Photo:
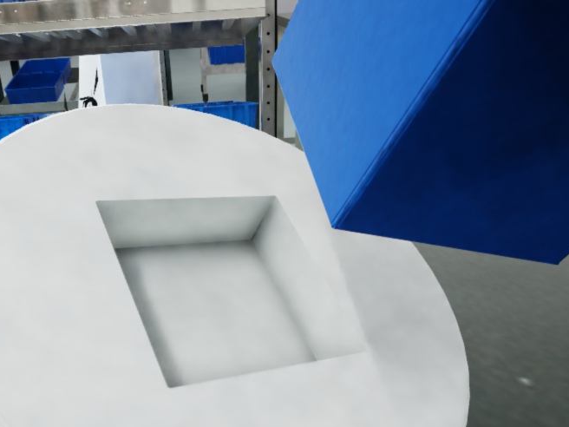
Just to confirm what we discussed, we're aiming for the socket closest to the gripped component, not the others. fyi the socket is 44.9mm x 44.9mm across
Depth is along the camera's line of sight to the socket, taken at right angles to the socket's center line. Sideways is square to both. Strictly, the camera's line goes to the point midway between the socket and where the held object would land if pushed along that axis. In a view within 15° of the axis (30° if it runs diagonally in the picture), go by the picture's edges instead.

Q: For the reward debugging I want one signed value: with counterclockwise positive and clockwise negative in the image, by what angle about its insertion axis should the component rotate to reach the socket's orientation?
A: 14.3°
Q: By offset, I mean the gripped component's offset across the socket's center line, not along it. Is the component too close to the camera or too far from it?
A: Too far
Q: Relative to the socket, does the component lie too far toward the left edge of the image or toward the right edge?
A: It lies too far toward the right edge.
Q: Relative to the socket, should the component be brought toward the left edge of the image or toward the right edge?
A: It should be brought toward the left edge.
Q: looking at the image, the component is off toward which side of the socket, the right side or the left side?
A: the right side
